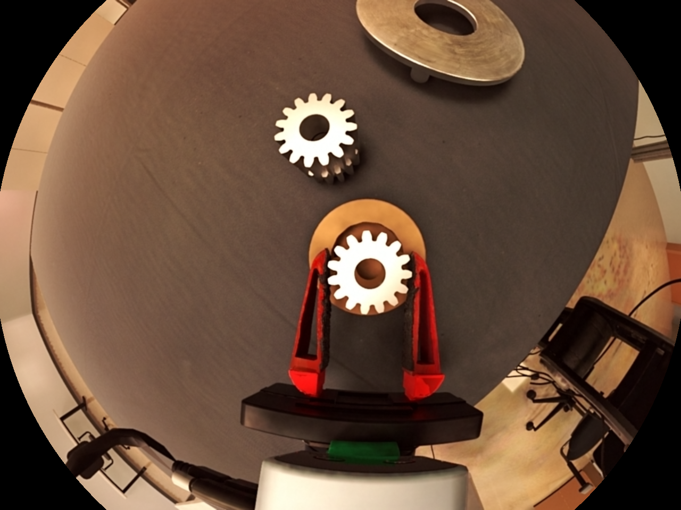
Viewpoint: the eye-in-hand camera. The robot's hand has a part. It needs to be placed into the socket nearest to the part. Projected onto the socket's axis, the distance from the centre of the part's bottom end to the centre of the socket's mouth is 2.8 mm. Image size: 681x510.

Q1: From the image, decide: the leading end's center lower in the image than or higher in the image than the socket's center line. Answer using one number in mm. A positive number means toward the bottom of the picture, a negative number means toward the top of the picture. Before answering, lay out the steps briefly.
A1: Leading end at [368, 267], socket at [367, 259]
Gap along the axis ≈ 2.8 mm
Pushed straight in, it lands at [368, 266]
Its miss has a component of 7.4 px toward the bottom of the picture
Scale that way ≈ 1.64 px/mm
Offset = 7.4 / 1.64 = 4.5 mm
Answer: 4.5

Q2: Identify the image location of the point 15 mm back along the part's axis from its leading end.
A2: [369, 270]

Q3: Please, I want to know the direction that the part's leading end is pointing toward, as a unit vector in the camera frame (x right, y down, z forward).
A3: [0.10, -0.08, 0.99]

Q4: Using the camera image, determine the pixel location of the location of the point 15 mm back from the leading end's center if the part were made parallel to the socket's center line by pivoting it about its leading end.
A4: [369, 271]
